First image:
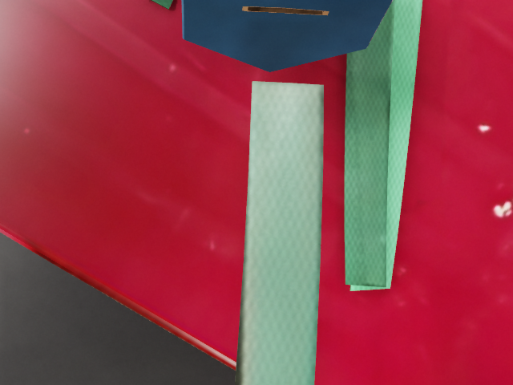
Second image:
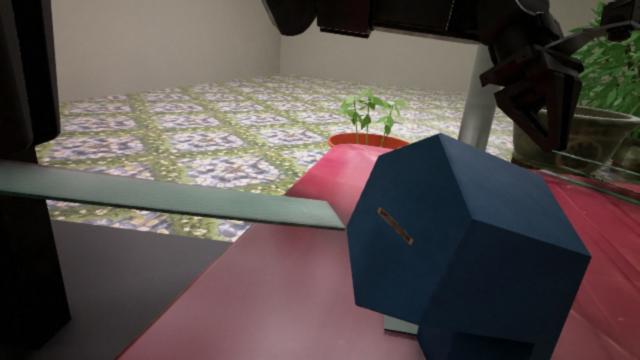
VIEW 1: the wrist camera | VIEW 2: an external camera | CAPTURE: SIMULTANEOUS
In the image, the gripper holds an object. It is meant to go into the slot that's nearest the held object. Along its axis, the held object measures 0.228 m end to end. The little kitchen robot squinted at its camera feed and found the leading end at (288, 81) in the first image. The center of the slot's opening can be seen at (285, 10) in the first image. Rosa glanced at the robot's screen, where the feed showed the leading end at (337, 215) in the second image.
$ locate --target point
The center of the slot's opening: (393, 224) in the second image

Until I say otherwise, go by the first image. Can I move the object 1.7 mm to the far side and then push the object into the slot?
No. That move goes the wrong way. Tilt the object's rear end 6.3° right and 8.3° to the near side, pivoting on its leading end. Move the object 1.7 mm to the near side. Then slide it straight in.
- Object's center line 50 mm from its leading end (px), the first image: (272, 313)
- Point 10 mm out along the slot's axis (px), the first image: (287, 48)
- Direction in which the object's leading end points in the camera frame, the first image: [0.08, -0.98, 0.17]
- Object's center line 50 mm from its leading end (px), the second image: (122, 186)
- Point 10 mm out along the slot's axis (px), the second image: (363, 215)
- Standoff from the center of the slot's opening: 17.1 mm
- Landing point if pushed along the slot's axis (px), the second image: (391, 229)
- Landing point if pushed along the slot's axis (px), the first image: (285, 15)
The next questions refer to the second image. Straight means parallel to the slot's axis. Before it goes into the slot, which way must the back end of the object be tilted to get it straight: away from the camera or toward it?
The back end must be tilted 7.4° toward the camera.
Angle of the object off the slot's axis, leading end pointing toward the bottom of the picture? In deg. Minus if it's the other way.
-7.4
